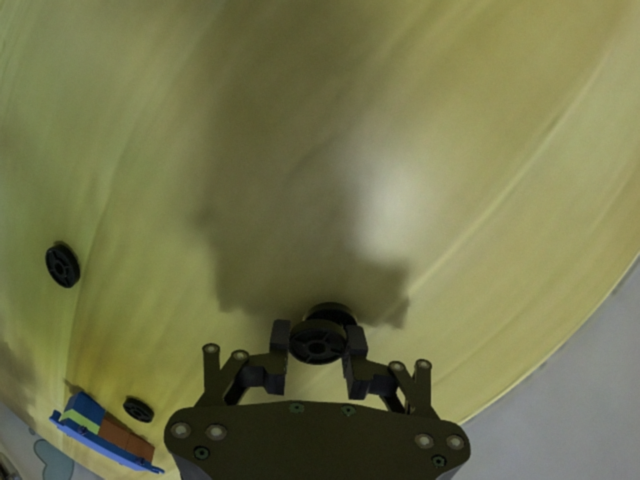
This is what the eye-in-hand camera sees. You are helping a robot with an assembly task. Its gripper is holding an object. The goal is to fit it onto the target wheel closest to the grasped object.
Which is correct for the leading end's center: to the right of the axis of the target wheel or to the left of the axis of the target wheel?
Left
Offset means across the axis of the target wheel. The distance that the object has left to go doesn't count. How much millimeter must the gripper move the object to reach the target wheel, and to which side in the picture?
5.9 mm to the right
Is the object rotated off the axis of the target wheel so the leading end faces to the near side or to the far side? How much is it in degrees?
7 degrees to the near side
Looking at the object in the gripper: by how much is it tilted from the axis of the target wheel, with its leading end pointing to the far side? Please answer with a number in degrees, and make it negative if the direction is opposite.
-7
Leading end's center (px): (317, 338)
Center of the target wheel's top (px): (330, 331)
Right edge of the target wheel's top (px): (358, 330)
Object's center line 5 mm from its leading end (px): (317, 346)
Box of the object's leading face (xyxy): [288, 318, 346, 355]
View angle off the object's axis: 49 degrees
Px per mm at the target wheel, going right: 2.1
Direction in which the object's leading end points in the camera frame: [0.00, -0.50, 0.86]
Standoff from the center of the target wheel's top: 5.3 mm
